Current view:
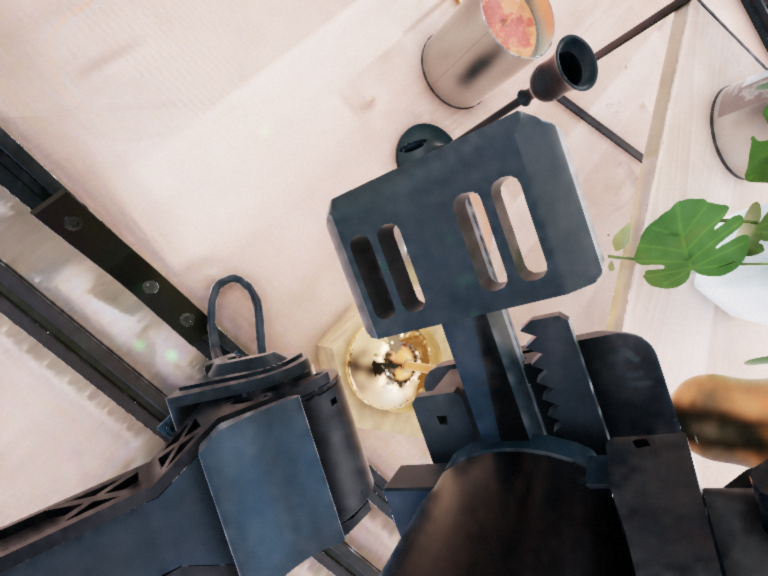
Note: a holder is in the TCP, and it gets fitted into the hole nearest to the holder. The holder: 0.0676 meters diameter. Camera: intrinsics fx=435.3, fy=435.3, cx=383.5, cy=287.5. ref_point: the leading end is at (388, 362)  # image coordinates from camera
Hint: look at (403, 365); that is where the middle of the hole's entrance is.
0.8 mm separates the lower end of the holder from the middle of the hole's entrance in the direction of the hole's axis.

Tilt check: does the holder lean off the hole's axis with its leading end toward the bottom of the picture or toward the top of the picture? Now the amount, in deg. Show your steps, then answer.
Leading end at (388, 362)
50 mm back along its center line: (421, 367)
If it were straight, that would be at (422, 369)
The difference has a component of 1.3 px toward the top of the picture
At about 1.6 px/mm, that's 1.3 / 1.6 = 0.8 mm
Its rear end leans asin(0.8 / 50) = 1° that way, so its leading end points toward the bottom of the picture
Final answer: 1° down
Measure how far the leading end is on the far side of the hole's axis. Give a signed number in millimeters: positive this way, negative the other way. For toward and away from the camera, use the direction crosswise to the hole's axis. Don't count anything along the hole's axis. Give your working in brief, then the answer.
Leading end at (388, 362), hole at (403, 365)
Gap along the axis ≈ 0.8 mm
Pushed straight in, it lands at (388, 362)
Its miss has a component of 15.7 px to the near side
Scale that way ≈ 1.2 px/mm
Offset = 15.7 / 1.2 = 13.1 mm
Final answer: -13.1
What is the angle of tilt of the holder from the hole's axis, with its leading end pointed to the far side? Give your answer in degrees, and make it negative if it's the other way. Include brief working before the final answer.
Leading end at (388, 362)
50 mm back along its center line: (421, 367)
If it were straight, that would be at (422, 369)
The difference has a component of 0.5 px to the near side
At about 1.37 px/mm, that's 0.5 / 1.37 = 0.4 mm
Its rear end leans asin(0.4 / 50) = 0° that way
Final answer: 0
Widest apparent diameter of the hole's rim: 93 px
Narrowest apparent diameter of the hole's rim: 81 px
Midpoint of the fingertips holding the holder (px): (577, 381)
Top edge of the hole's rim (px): (412, 320)
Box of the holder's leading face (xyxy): [345, 316, 428, 409]
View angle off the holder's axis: 25°
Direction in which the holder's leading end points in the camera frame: [-0.41, 0.08, 0.91]
